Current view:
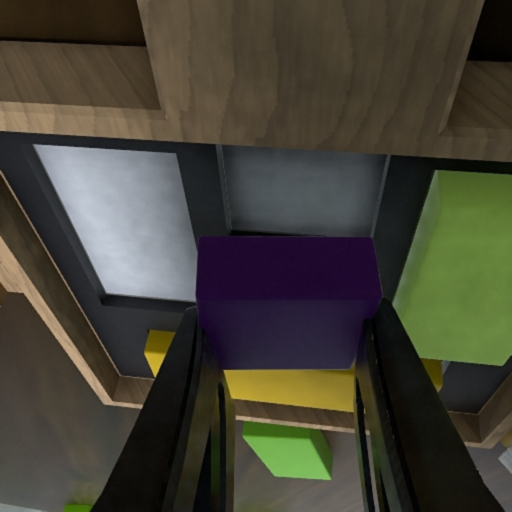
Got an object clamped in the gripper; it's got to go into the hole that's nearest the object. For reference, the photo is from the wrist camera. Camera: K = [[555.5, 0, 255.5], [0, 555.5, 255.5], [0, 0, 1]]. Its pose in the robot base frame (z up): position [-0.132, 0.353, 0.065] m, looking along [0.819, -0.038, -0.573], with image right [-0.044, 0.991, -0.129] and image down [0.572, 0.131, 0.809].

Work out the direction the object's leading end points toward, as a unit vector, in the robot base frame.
[-0.01, -0.15, -0.99]
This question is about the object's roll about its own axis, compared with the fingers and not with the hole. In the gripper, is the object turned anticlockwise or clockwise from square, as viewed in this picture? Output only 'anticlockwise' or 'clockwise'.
clockwise
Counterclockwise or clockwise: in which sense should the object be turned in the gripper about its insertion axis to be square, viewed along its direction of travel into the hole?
Counterclockwise
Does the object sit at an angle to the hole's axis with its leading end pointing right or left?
left
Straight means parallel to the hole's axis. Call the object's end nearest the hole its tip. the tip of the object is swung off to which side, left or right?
left
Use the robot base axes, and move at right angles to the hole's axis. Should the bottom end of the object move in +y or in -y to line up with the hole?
+y
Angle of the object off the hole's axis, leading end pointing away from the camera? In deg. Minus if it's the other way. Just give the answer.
-1
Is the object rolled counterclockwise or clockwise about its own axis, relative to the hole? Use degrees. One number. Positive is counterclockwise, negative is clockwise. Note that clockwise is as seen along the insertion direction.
-4
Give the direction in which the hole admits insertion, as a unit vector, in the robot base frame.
[0.00, 0.00, -1.00]
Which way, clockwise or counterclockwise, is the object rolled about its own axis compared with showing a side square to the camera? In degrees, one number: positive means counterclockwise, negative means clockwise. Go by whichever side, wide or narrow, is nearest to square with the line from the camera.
-5
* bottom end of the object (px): [280, 280]
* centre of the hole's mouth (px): [299, 201]
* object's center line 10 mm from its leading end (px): [283, 332]
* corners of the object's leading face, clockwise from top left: [197, 233], [374, 234], [345, 317], [206, 317]
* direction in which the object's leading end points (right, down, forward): [-0.02, -0.83, 0.56]
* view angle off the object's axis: 59°
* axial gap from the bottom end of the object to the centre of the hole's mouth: 16.7 mm
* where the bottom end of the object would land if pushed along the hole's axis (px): [289, 207]
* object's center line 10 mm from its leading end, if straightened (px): [274, 331]
